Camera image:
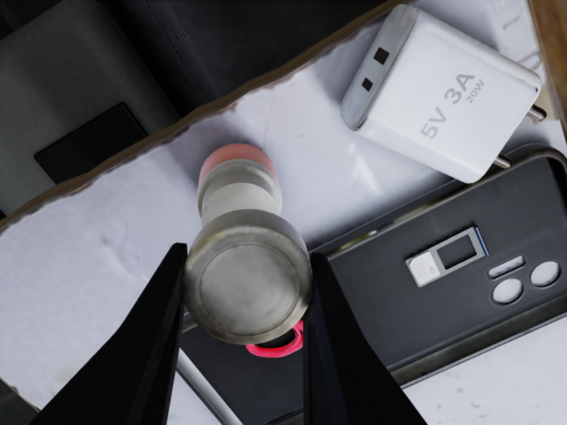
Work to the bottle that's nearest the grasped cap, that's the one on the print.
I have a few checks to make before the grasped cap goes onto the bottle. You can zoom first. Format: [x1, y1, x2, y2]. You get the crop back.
[110, 100, 380, 370]
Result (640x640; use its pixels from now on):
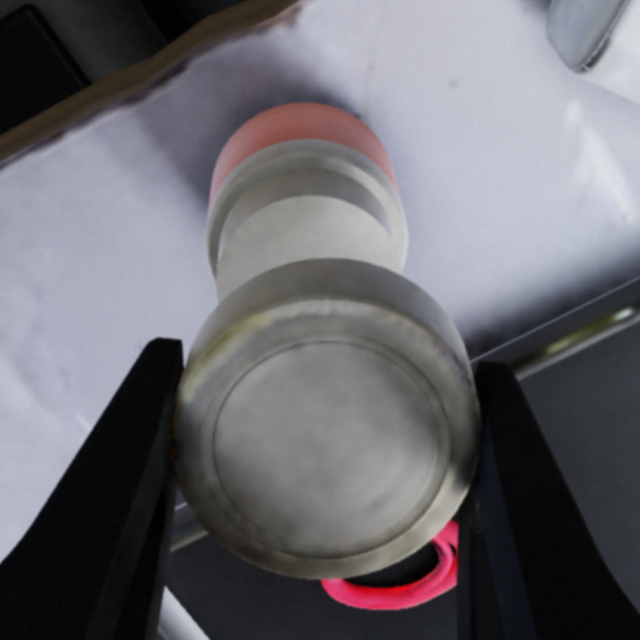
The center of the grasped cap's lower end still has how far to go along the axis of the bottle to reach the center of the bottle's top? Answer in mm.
28.8 mm
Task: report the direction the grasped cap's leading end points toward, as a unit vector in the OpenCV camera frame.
[-0.04, -0.35, 0.94]
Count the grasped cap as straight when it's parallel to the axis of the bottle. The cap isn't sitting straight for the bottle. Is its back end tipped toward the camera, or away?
Toward
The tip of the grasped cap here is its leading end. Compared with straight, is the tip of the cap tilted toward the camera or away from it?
The tip is tilted 6° away from the camera.
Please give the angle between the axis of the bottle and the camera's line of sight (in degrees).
27°
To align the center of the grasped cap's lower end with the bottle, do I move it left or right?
Left
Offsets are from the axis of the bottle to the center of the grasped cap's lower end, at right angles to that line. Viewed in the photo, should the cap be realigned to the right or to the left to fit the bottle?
Left
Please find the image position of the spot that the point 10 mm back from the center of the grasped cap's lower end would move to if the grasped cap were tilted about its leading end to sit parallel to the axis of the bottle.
(331, 447)
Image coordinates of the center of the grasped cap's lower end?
(328, 395)
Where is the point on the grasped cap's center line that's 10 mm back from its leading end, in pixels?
(325, 439)
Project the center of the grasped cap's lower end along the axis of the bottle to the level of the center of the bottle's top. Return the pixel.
(321, 276)
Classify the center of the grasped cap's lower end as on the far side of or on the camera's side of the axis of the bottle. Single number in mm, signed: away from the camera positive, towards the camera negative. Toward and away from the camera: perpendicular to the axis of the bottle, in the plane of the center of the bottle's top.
-0.9
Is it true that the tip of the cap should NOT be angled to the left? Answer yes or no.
no
